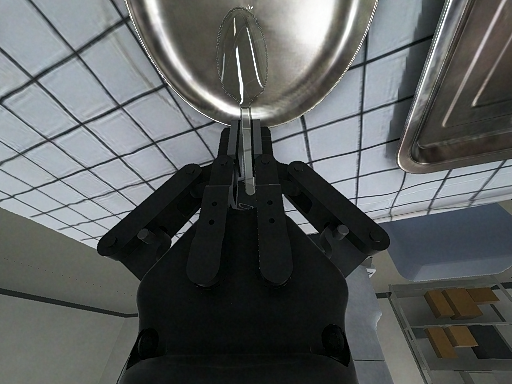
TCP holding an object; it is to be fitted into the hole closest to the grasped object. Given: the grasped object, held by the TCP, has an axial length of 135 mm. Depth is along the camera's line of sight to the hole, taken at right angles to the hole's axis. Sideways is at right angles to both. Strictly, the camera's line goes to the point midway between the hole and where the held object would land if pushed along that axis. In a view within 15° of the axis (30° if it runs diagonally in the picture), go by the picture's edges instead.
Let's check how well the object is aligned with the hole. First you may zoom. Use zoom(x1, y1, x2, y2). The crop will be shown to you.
zoom(210, 130, 310, 230)
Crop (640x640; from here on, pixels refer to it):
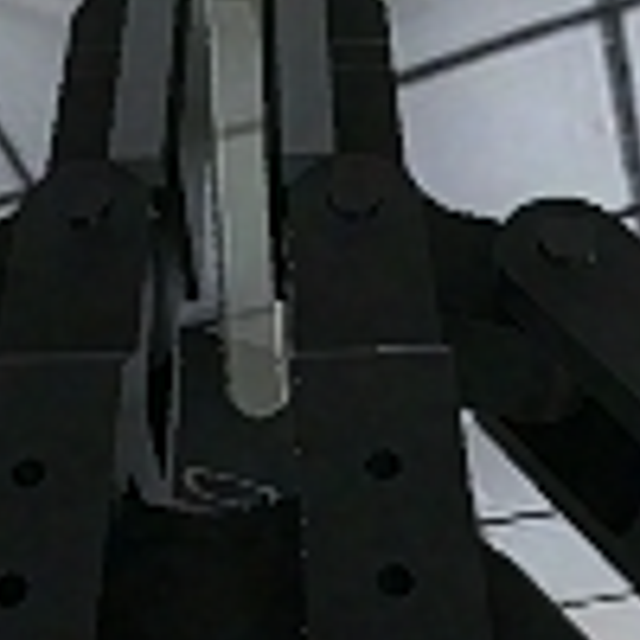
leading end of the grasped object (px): (261, 417)
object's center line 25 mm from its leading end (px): (253, 291)
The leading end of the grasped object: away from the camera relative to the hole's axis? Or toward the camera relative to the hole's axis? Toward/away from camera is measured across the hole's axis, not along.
away
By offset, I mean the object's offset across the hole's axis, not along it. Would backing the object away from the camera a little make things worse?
Yes
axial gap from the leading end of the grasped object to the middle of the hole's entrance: 14.9 mm
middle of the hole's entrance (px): (231, 490)
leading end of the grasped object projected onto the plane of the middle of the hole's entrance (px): (231, 471)
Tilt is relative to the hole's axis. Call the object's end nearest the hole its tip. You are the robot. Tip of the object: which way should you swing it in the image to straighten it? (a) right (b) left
b
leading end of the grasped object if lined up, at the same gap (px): (262, 436)
